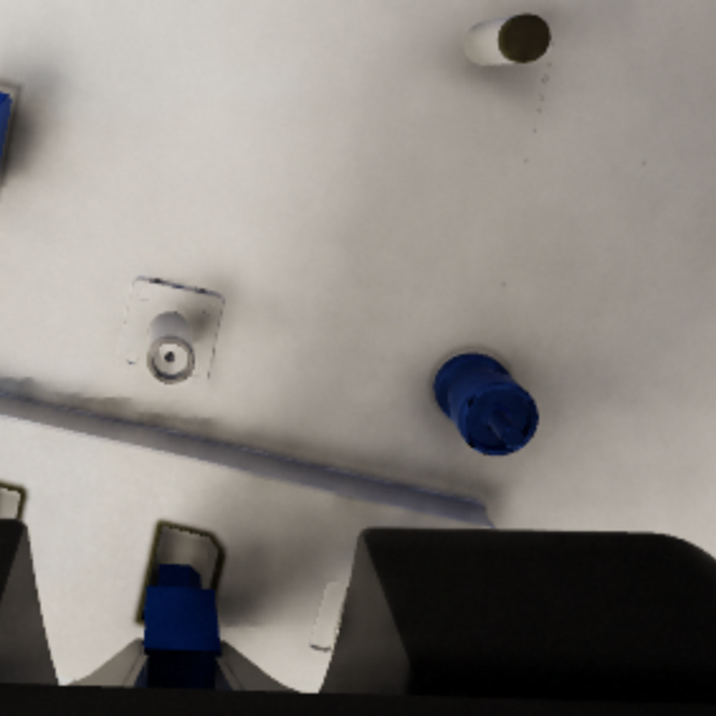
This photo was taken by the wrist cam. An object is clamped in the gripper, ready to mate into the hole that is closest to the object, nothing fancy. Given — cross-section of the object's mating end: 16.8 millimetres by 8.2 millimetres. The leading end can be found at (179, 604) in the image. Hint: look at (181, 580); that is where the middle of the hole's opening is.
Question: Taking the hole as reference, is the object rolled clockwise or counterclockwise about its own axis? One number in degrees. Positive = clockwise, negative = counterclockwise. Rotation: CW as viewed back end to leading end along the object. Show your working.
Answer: Across its leading end, its midline runs from (158, 603) to (200, 605)
Matched to the hole, that would run from (158, 600) to (200, 608)
So it's rolled about 11° counterclockwise
Answer: -11
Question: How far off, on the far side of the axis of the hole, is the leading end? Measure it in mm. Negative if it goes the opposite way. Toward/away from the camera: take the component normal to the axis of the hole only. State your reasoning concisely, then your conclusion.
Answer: Leading end at (179, 604), hole at (181, 580)
Gap along the axis ≈ 0.3 mm
Pushed straight in, it lands at (179, 603)
Its miss has a component of 22.8 px away from the camera
Scale that way ≈ 4.85 px/mm
Offset = 22.8 / 4.85 = 4.7 mm
Answer: 4.7
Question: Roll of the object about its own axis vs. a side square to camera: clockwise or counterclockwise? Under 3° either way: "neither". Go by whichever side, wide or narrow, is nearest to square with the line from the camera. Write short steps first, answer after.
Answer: Across its leading end, its midline runs from (158, 603) to (200, 605)
Square to the camera, that would run from (158, 604) to (200, 604)
So it's rolled about 1° clockwise
Answer: neither
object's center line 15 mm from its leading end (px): (180, 660)
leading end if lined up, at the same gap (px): (181, 581)
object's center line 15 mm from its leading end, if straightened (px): (178, 660)
